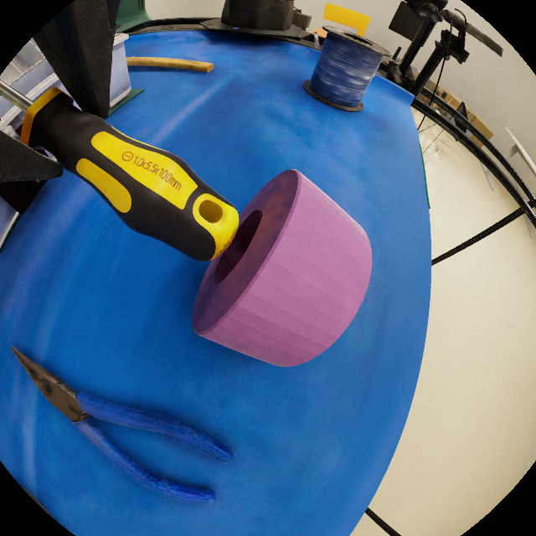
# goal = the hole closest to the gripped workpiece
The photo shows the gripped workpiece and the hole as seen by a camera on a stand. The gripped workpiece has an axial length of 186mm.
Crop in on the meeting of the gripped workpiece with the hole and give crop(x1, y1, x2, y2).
crop(0, 60, 310, 370)
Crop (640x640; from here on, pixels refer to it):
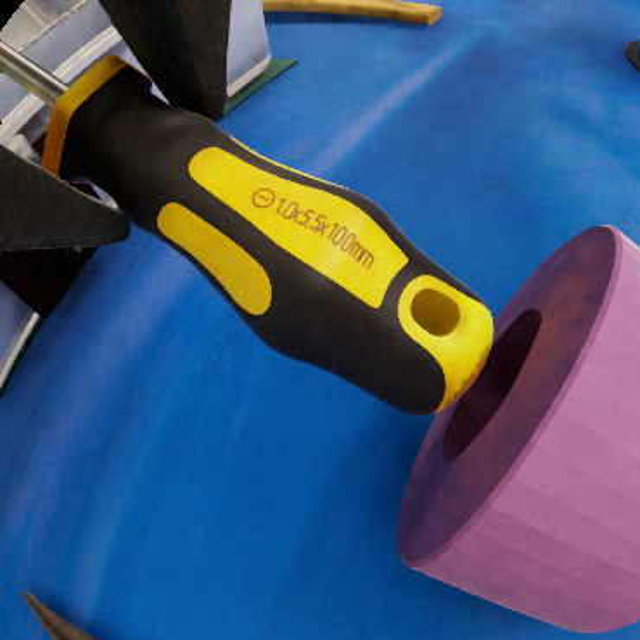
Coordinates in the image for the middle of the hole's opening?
[487, 382]
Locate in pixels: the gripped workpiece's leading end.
[470, 374]
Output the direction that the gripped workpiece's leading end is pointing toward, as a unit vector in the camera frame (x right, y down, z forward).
[0.70, 0.48, 0.53]
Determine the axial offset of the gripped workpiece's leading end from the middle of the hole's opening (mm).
2.5
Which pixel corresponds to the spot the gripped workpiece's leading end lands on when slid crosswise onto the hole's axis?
[474, 374]
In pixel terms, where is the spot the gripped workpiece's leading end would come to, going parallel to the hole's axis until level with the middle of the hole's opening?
[481, 381]
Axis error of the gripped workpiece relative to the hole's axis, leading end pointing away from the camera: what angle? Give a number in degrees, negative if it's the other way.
10
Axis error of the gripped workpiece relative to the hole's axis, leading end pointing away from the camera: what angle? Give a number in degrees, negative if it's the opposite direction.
10
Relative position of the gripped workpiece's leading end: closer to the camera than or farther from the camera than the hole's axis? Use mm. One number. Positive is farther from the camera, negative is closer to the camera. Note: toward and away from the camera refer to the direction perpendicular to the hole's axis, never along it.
4.0
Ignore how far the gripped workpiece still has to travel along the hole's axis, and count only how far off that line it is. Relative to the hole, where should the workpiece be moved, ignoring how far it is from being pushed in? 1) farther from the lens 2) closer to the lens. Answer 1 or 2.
2
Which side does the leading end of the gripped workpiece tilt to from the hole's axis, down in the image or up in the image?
down
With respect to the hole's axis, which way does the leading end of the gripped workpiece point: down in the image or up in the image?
down
